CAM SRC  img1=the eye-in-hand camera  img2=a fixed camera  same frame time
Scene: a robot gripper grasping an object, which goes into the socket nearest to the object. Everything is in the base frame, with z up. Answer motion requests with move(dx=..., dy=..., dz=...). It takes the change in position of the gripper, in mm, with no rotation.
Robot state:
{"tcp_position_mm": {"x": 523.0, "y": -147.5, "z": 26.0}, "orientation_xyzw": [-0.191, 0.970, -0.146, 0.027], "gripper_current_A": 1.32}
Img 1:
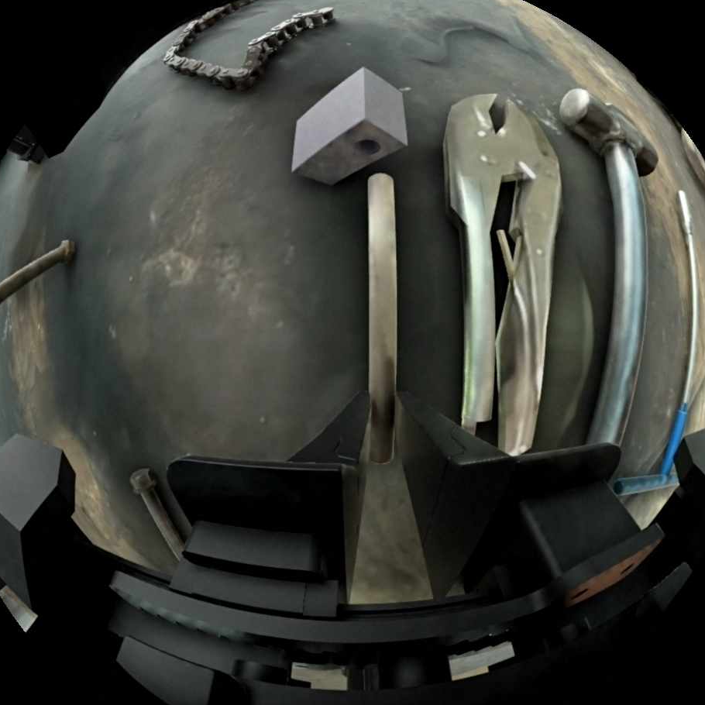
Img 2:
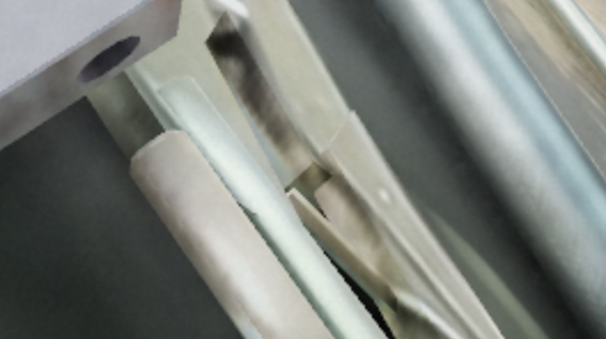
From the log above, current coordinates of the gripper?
{"x": 523.0, "y": -147.5, "z": 26.0}
